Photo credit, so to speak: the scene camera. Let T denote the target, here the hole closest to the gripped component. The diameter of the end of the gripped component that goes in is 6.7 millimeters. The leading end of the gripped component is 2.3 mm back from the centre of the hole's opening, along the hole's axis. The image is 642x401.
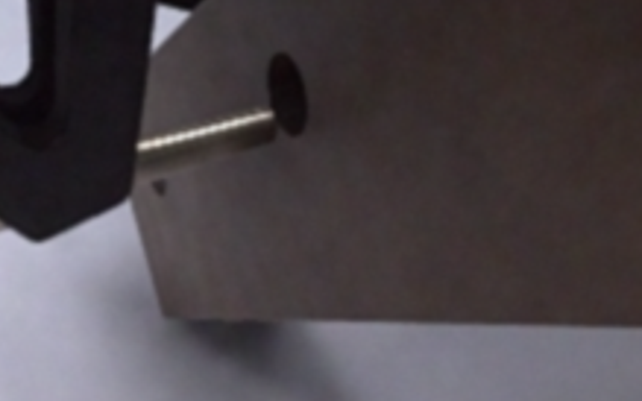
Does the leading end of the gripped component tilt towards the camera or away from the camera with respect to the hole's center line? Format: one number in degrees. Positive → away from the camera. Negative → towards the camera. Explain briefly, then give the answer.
If it were straight, the gripped component would be seen about 67° from end-on
It's seen about 68° from end-on
Its back end leans 68 - 67 = 1° away from the camera, so its leading end points towards the camera
=> -1
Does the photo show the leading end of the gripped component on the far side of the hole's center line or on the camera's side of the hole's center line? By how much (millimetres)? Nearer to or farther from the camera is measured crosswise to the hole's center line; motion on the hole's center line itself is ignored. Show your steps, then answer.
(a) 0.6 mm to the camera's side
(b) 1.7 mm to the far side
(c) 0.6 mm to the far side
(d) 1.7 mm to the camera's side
Leading end at (269, 122), hole at (286, 95)
Gap along the axis ≈ 2.3 mm
Pushed straight in, it lands at (286, 118)
Its miss has a component of 5.7 px away from the camera
Scale that way ≈ 3.27 px/mm
Offset = 5.7 / 3.27 = 1.7 mm
=> b
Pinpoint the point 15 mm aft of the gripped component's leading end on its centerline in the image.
(163, 153)
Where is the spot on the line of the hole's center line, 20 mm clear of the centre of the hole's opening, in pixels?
(143, 137)
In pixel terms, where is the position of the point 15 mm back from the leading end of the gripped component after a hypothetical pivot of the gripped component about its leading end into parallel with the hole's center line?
(164, 153)
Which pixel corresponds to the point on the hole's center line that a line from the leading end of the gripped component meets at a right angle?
(270, 100)
